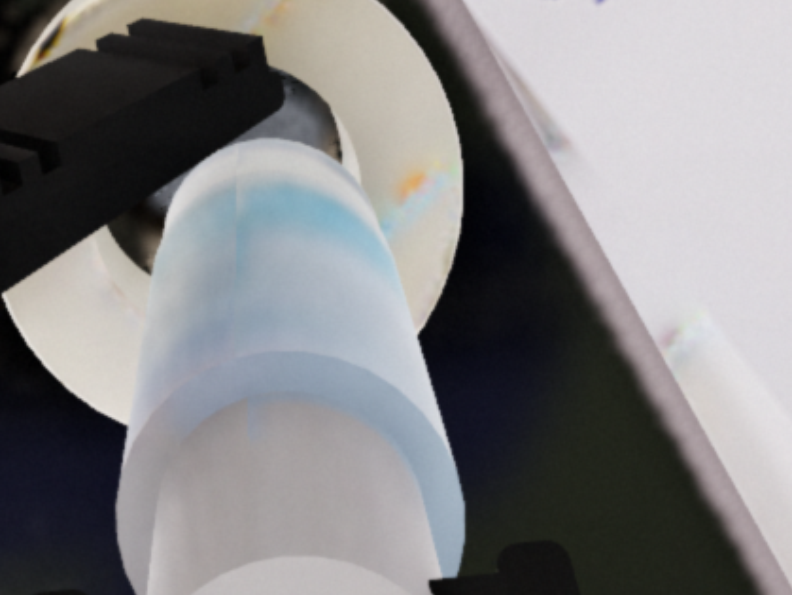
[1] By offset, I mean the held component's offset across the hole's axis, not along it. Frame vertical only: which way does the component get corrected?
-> Toward the top
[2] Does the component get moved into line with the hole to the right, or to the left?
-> left
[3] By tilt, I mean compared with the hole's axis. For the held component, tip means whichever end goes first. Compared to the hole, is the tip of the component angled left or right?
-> Right.
